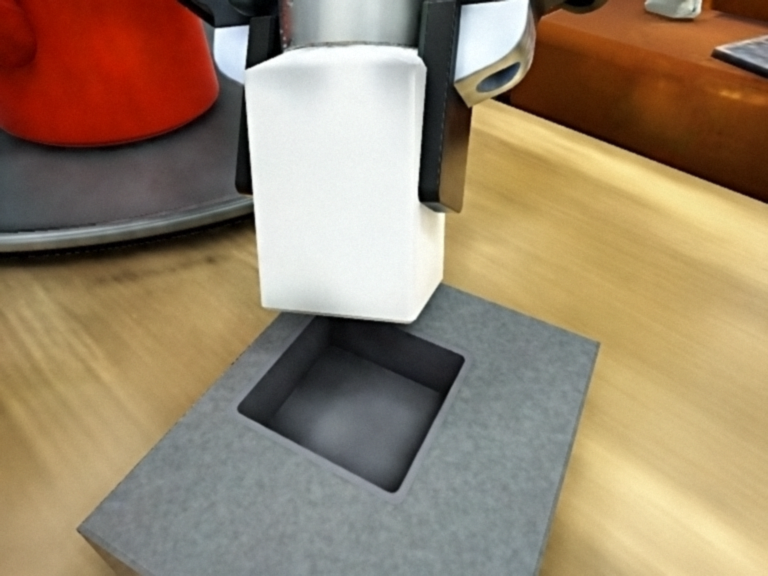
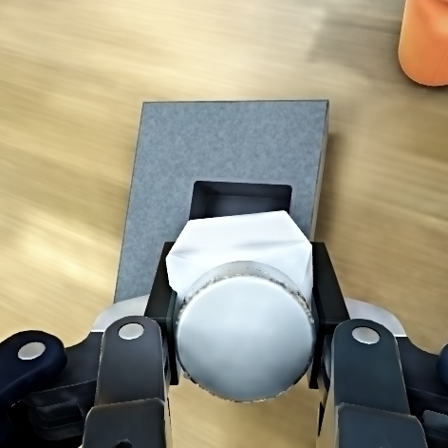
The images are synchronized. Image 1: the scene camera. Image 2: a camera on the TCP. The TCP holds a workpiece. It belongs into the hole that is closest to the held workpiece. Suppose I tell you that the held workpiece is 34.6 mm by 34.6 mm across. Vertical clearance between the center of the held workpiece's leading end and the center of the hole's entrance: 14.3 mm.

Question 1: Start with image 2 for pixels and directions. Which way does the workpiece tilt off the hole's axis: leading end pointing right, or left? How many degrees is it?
11.2° left
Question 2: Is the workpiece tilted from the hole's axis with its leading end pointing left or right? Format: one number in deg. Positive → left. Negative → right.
11.2
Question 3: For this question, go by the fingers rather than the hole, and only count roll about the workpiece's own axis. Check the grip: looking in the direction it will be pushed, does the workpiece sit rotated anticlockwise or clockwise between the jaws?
It sits rotated anticlockwise between the jaws.
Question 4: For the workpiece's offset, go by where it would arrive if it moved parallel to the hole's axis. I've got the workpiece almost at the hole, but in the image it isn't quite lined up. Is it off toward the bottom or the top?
bottom
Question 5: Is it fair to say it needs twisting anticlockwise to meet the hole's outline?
No
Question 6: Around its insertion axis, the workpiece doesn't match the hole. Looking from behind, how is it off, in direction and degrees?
Counter-clockwise by 10.5°
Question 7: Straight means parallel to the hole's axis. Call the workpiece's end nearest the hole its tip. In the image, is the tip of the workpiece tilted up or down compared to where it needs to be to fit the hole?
up
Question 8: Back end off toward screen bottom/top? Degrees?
Toward screen bottom, 24.1°
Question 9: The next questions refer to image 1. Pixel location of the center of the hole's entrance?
(357, 382)
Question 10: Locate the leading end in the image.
(360, 294)
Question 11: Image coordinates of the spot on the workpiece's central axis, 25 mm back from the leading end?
(358, 188)
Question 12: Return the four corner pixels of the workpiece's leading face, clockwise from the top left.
(259, 310), (321, 271), (443, 280), (414, 326)
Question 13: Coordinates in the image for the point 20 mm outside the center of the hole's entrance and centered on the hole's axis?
(358, 325)
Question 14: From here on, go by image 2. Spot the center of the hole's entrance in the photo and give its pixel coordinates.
(234, 232)
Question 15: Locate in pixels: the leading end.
(240, 262)
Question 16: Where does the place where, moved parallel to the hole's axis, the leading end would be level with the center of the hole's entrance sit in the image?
(247, 268)
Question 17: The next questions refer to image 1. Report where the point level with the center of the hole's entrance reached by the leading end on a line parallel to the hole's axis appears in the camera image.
(358, 333)
